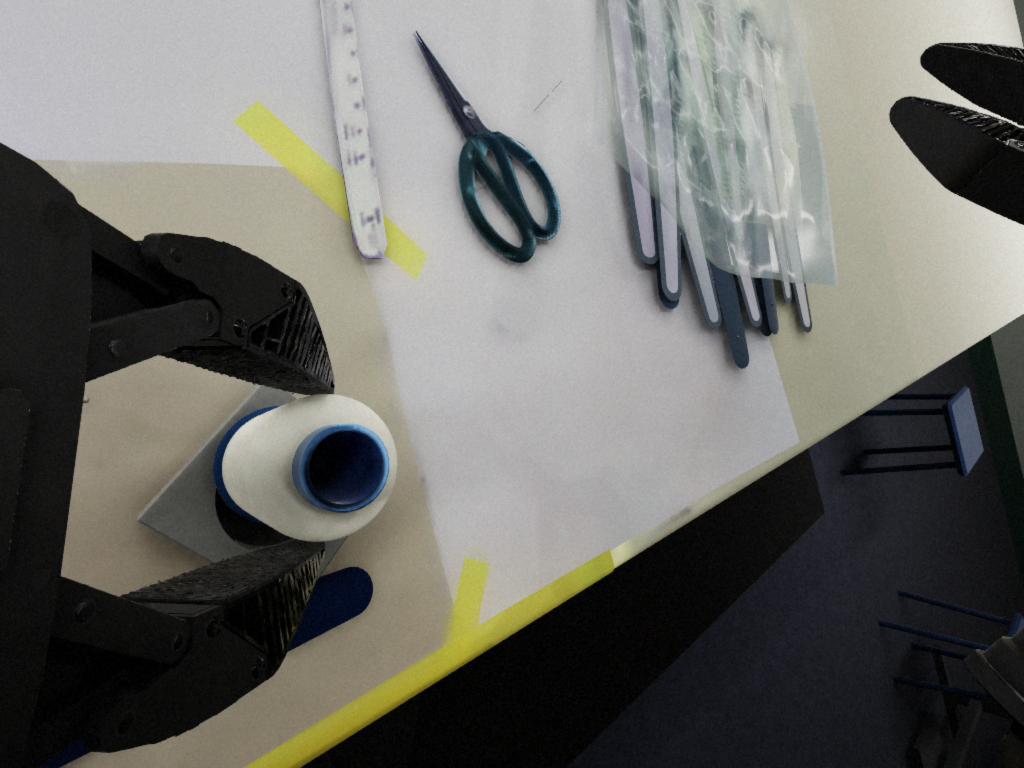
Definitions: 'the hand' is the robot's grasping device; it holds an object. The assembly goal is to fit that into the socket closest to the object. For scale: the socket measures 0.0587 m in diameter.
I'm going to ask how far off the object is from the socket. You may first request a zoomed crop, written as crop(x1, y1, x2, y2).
crop(140, 360, 460, 680)
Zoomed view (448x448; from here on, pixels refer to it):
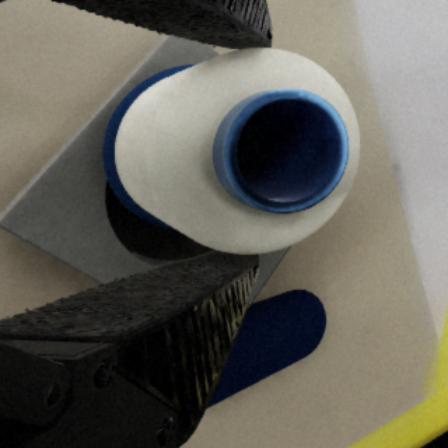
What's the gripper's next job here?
Move the object 2.6 mm right and 14.5 mm toward the bottom of the picture. Then push it straight in.
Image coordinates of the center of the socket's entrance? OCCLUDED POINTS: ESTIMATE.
(199, 186)
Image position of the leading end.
(196, 145)
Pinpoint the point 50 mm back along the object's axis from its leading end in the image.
(227, 146)
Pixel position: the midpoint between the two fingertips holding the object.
(255, 148)
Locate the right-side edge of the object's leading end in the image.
(278, 145)
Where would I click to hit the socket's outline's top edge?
(204, 104)
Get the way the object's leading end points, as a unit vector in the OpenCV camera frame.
[-0.56, 0.12, 0.82]
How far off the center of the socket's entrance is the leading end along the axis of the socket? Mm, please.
Can't tell exactly from nearly end-on: probably 0 to 20 mm. A side view would help.
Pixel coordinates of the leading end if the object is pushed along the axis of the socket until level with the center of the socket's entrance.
(194, 145)
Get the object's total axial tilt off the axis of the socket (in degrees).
1°
